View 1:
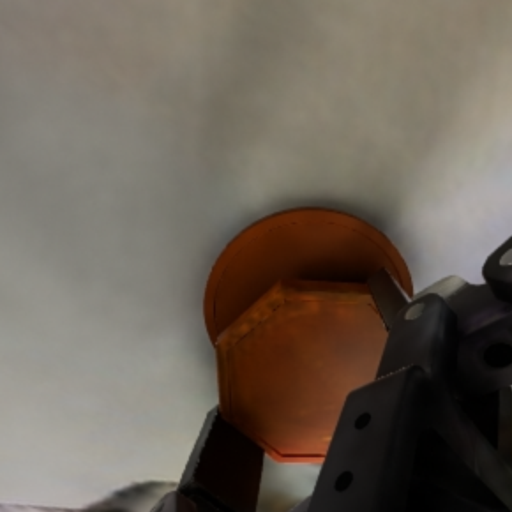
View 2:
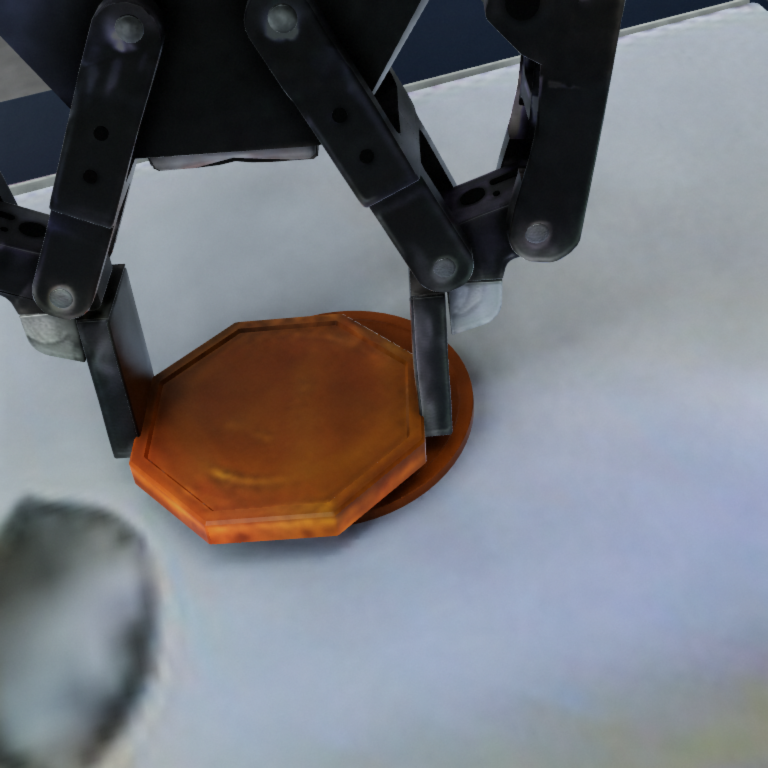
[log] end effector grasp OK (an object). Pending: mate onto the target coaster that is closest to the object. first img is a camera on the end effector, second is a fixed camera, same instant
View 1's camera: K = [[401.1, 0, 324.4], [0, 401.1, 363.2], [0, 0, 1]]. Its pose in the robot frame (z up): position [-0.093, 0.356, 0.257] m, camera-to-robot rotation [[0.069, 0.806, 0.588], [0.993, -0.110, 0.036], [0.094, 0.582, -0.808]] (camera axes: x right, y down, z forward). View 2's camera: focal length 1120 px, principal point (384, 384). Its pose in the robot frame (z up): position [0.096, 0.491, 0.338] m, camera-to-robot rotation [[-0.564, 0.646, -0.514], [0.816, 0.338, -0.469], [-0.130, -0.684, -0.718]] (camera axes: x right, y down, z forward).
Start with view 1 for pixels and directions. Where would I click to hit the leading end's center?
(319, 375)
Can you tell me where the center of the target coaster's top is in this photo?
(310, 317)
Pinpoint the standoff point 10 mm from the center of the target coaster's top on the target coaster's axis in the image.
(312, 334)
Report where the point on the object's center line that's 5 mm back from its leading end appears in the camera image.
(320, 384)
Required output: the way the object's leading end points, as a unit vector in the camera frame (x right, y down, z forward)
[-0.08, -0.50, 0.86]
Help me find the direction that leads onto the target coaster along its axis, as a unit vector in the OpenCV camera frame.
[-0.09, -0.58, 0.81]
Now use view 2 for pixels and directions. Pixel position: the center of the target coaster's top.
(332, 405)
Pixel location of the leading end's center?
(284, 431)
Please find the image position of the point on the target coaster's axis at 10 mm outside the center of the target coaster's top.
(325, 376)
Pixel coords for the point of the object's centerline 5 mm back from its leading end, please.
(281, 415)
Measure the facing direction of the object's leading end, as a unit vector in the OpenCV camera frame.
[0.08, 0.74, 0.67]
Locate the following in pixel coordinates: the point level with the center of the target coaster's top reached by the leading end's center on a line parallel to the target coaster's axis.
(291, 455)
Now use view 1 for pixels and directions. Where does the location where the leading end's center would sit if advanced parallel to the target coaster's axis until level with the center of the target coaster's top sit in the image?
(317, 361)
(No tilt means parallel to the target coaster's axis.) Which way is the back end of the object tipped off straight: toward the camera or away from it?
The back end is tipped toward the camera.
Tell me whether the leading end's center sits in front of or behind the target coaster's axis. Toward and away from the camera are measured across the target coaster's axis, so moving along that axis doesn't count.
behind
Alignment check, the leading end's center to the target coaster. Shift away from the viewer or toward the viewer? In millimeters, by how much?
toward, 17 mm
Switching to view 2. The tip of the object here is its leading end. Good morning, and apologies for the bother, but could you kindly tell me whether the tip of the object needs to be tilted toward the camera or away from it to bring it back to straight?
Away
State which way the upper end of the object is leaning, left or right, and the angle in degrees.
Right, 3.9 degrees
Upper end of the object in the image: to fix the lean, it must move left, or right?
left
